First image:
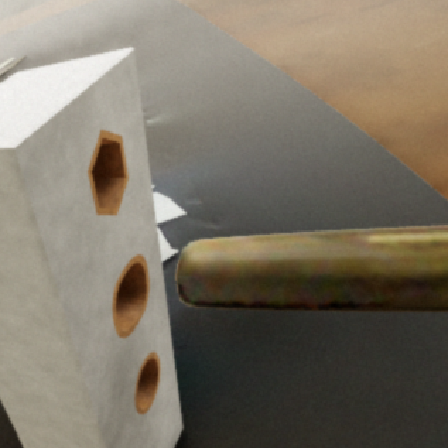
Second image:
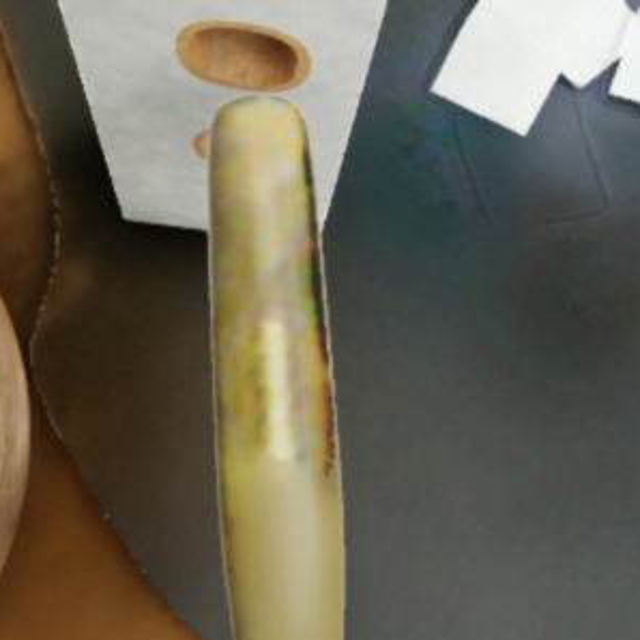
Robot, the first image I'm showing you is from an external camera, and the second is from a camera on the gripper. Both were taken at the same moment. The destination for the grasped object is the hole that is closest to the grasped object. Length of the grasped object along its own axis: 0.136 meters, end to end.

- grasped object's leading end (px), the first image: (179, 274)
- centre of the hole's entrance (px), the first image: (132, 296)
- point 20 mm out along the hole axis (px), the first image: (241, 308)
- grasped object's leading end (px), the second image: (256, 110)
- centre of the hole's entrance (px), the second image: (243, 58)
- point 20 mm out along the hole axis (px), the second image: (224, 210)
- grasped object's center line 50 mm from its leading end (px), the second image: (281, 536)
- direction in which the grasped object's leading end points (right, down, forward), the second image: [-0.06, -0.99, 0.14]
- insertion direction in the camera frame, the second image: [0.10, -0.98, 0.16]
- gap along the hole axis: 8.9 mm
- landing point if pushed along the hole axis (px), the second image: (264, 41)
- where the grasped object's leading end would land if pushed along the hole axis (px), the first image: (134, 270)

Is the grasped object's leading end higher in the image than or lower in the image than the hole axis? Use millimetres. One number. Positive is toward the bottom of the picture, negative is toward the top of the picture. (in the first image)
-5.0

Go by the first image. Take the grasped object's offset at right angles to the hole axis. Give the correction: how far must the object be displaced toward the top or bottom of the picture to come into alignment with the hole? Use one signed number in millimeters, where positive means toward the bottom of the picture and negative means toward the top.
+5.0 mm

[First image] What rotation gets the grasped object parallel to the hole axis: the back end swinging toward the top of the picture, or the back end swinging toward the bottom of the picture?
down

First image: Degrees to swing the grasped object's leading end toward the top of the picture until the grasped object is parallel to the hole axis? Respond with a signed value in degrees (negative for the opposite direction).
6

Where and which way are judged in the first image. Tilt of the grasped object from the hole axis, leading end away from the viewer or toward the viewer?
toward

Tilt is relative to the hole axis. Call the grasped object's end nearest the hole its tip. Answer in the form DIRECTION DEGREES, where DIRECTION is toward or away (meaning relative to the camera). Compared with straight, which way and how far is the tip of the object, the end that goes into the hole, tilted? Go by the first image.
toward 7
